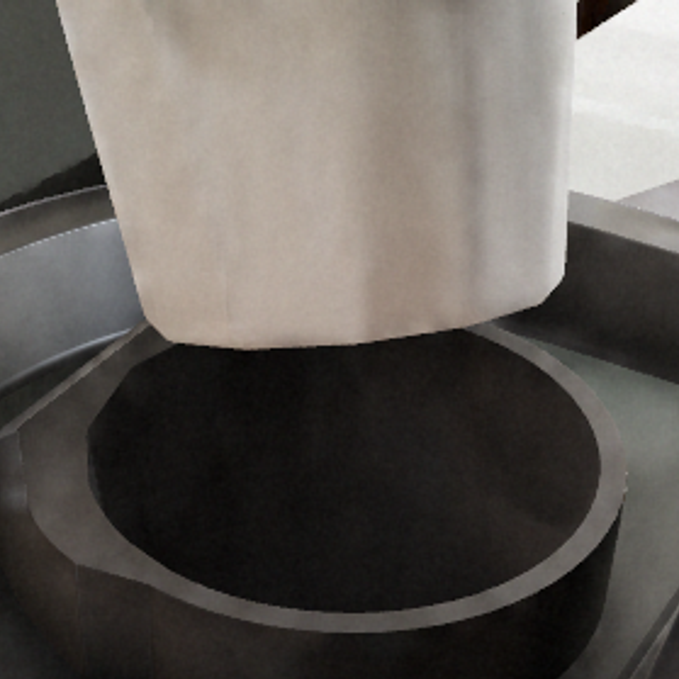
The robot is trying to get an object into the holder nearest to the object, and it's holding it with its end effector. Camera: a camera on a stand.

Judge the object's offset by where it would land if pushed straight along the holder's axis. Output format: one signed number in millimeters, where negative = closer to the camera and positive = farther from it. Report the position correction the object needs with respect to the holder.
-8.9
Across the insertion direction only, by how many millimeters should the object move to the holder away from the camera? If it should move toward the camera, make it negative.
-8.9 mm
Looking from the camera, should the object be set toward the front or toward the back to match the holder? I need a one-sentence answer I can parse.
It should be set toward the front.
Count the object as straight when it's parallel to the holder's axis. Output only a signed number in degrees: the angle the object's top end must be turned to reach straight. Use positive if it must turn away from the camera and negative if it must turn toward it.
-20
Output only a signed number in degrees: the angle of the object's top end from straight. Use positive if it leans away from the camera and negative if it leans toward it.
20
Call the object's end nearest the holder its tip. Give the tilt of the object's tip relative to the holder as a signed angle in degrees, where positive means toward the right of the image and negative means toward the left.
+8°
